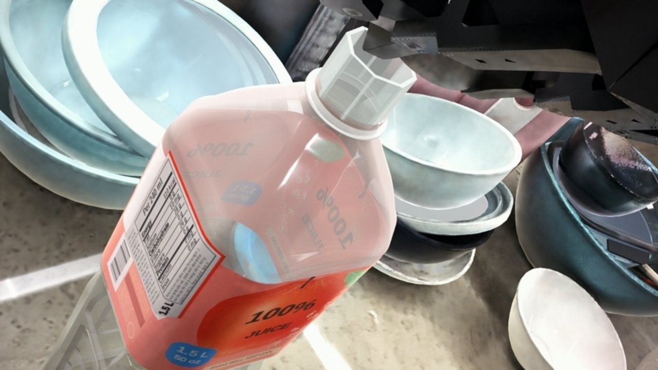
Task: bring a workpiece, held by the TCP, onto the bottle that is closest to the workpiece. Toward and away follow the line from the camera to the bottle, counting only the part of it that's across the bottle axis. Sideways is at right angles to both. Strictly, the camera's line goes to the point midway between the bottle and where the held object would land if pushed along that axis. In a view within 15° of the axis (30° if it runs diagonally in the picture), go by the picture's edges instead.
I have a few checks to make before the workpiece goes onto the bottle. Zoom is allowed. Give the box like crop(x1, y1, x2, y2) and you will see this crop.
crop(290, 0, 550, 260)
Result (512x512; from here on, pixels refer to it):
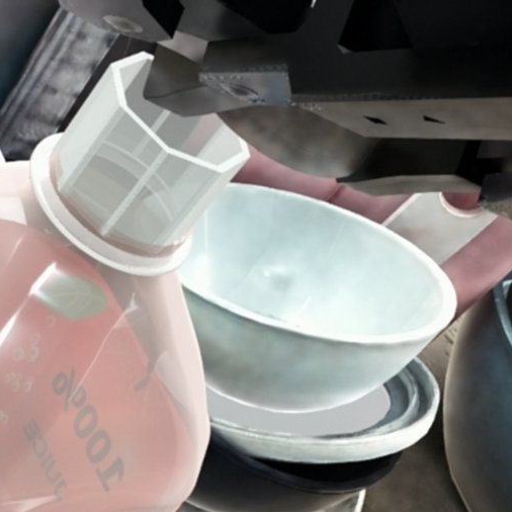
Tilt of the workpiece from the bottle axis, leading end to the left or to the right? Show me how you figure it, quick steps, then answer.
Leading end at [279, 108]
10 mm back along its center line: [313, 61]
If it were straight, that would be at [317, 63]
The difference has a component of 4.5 px to the left
At about 6.32 px/mm, that's 4.5 / 6.32 = 0.7 mm
Its top leans asin(0.7 / 10) = 4° that way, so its leading end points to the right
=> Right
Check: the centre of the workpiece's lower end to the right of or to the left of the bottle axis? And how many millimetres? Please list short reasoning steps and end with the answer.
Leading end at [279, 108], bottle at [181, 109]
Gap along the axis ≈ 7.0 mm
Pushed straight on, it lands at [253, 138]
Its miss has a component of 74.2 px to the right
Scale that way ≈ 6.09 px/mm
Offset = 74.2 / 6.09 = 12.2 mm
=> 12.2 mm right
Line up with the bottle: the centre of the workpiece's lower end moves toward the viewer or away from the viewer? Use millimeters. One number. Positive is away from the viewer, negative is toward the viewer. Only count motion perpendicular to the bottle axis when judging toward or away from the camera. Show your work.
Leading end at [279, 108], bottle at [181, 109]
Gap along the axis ≈ 7.0 mm
Pushed straight on, it lands at [253, 138]
Its miss has a component of 23.2 px away from the viewer
Scale that way ≈ 2.85 px/mm
Offset = 23.2 / 2.85 = 8.1 mm
=> -8.1
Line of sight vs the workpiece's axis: 64°
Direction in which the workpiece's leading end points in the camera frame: [-0.43, 0.62, 0.66]
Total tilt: 4°
